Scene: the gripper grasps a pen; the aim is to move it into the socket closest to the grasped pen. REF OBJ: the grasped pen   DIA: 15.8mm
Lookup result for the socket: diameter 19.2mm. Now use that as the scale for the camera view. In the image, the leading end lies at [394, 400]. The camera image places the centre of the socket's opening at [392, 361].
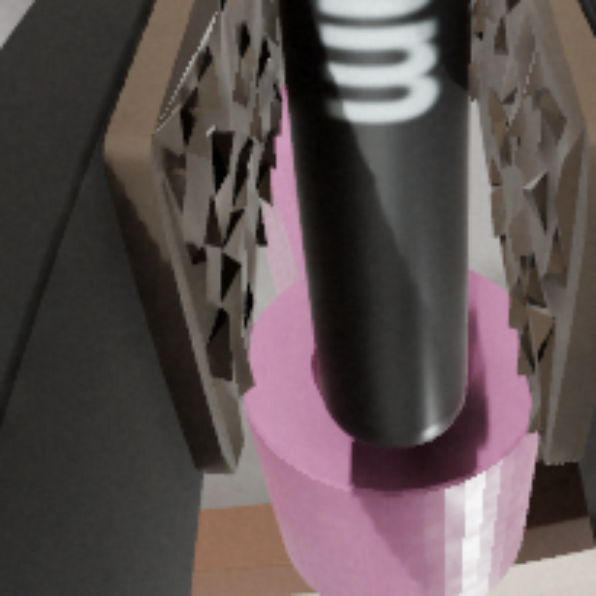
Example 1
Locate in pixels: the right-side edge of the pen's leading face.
[463, 396]
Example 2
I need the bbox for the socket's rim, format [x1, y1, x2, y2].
[311, 301, 474, 428]
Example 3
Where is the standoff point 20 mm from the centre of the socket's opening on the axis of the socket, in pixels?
[386, 250]
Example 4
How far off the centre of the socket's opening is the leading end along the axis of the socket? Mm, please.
2.6 mm
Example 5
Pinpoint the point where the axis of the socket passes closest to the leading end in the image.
[392, 349]
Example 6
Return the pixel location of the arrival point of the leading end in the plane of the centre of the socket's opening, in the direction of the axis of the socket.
[395, 412]
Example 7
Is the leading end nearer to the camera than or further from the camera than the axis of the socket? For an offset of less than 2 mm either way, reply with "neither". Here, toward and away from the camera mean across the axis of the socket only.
nearer
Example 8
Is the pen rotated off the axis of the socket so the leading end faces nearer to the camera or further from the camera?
nearer
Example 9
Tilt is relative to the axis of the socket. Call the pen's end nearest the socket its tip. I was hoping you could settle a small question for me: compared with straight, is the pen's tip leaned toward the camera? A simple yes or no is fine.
Yes
